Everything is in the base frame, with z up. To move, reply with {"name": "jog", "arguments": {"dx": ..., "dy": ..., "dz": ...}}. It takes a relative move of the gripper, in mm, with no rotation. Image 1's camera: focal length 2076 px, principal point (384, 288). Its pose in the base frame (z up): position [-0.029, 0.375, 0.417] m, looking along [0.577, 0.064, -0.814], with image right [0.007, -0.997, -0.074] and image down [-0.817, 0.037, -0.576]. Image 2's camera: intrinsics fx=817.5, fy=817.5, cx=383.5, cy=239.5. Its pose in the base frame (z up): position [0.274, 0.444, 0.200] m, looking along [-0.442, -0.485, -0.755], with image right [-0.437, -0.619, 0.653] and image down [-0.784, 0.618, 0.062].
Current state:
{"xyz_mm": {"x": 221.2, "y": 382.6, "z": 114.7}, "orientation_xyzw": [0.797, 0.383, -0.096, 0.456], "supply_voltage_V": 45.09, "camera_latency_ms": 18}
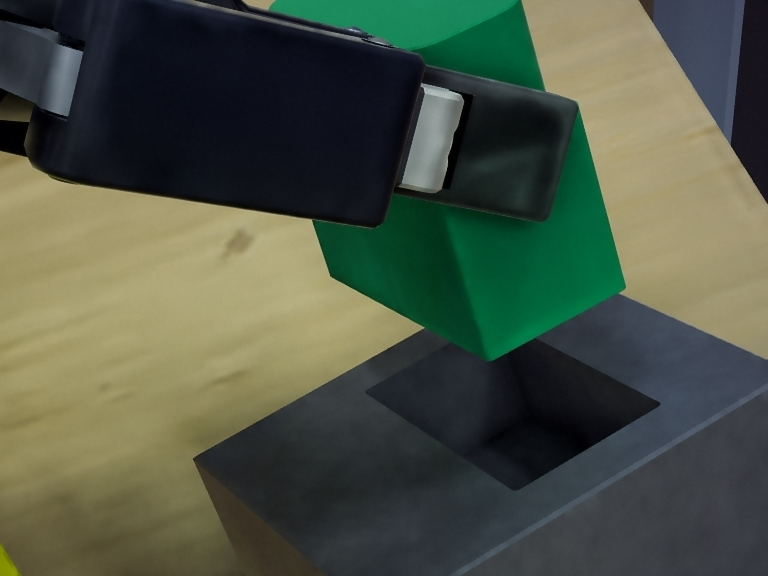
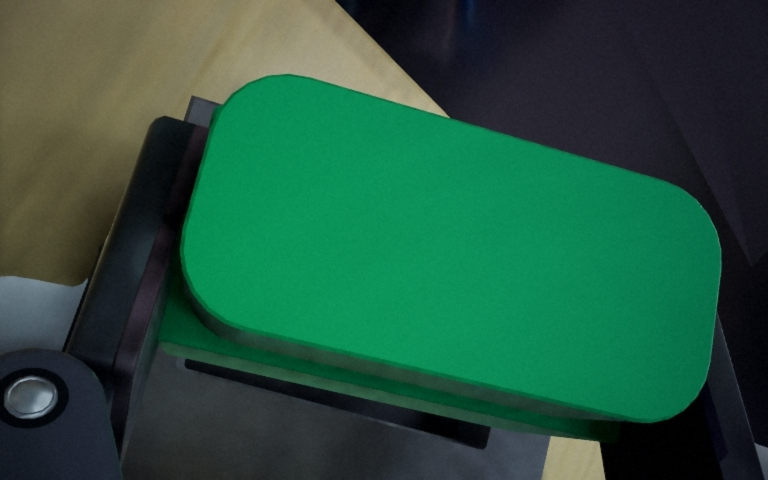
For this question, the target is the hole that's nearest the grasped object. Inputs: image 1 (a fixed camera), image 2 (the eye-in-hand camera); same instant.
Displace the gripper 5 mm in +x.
{"name": "jog", "arguments": {"dx": 5.0, "dy": 0.0, "dz": 0.0}}
